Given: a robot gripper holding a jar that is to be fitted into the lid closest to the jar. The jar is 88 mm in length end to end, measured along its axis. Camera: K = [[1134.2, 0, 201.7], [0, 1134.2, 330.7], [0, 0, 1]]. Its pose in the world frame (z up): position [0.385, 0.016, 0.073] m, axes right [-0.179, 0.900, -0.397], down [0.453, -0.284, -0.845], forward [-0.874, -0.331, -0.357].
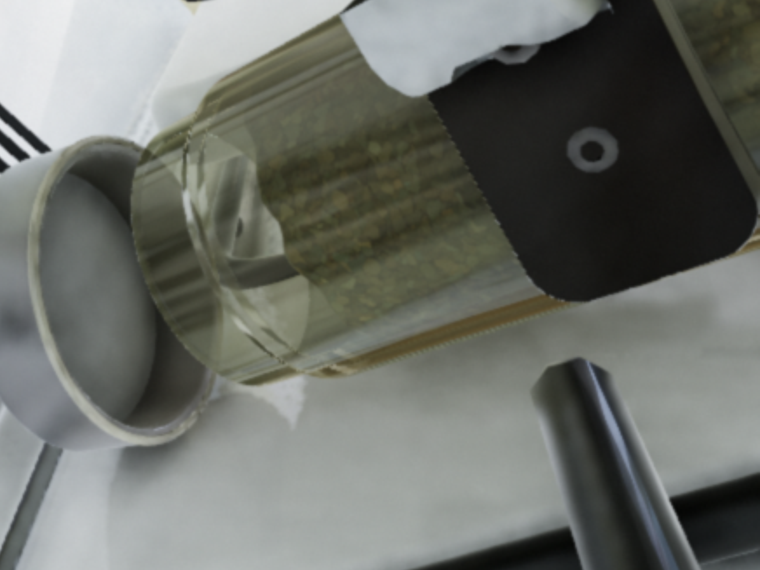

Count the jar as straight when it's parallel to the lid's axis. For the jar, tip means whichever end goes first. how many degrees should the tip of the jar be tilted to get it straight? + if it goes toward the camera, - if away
+6°
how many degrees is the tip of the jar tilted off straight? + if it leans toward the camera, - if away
-6°
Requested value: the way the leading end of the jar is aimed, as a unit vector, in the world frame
[-0.28, -0.94, -0.16]
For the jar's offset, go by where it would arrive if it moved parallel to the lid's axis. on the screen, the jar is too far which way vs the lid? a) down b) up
b
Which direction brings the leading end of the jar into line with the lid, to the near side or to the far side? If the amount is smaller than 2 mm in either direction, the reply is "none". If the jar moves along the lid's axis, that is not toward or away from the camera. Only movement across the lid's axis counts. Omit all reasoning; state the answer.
Near side
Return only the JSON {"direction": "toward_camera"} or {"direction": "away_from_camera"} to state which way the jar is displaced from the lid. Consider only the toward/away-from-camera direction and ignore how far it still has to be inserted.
{"direction": "away_from_camera"}
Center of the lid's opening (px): (137, 288)
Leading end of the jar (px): (228, 252)
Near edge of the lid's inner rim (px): (48, 309)
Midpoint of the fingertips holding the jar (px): (686, 171)
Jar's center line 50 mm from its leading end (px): (547, 116)
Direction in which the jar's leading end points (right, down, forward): [-0.73, 0.28, 0.62]
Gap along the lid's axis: 11.9 mm
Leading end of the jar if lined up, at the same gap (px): (205, 272)
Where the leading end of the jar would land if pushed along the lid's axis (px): (162, 268)
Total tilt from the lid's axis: 10 deg
